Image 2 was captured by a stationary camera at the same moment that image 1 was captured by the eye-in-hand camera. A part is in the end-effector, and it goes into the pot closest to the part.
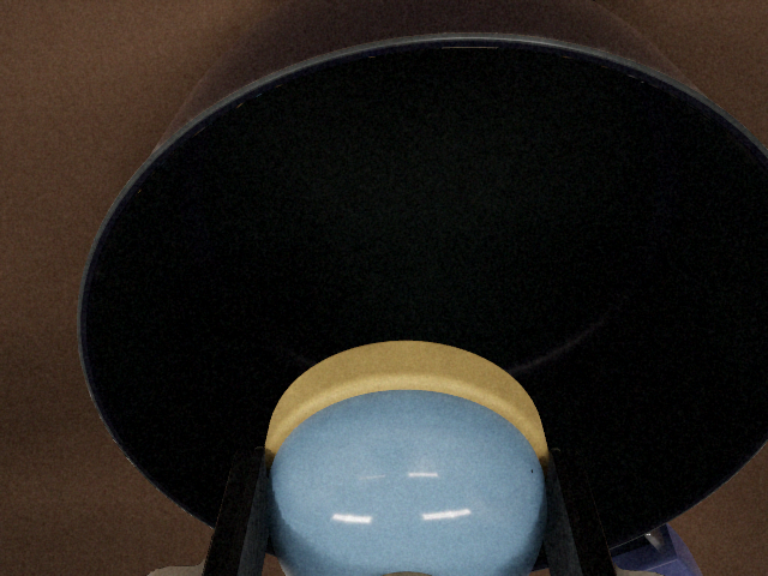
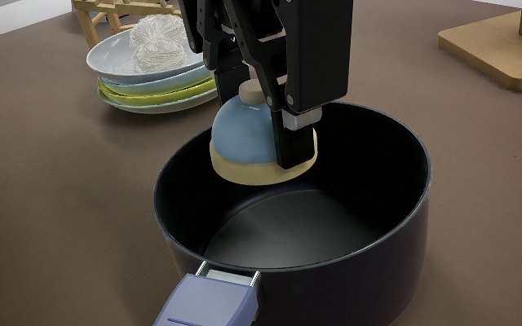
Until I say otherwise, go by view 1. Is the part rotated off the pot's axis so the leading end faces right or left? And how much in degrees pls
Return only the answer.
0°
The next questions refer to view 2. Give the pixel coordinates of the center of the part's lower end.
(264, 156)
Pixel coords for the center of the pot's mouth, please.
(286, 167)
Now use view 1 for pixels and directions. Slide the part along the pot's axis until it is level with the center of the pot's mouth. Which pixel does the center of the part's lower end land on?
(404, 420)
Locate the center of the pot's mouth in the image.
(443, 395)
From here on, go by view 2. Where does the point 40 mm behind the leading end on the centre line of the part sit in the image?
(257, 96)
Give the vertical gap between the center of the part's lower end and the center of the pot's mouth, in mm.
8 mm
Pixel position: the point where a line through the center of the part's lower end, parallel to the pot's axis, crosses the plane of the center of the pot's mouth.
(266, 166)
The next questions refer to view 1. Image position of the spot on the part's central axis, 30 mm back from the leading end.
(406, 558)
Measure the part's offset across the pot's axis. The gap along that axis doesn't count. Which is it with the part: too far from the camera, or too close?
Too far from the camera, 8 mm.
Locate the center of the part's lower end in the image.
(404, 447)
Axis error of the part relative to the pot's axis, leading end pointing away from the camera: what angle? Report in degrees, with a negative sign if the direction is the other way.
5
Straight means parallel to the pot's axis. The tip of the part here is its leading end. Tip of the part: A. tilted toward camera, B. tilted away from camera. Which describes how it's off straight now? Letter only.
B
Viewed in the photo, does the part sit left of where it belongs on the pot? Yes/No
Yes
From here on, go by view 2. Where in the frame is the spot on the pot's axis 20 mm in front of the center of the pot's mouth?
(282, 140)
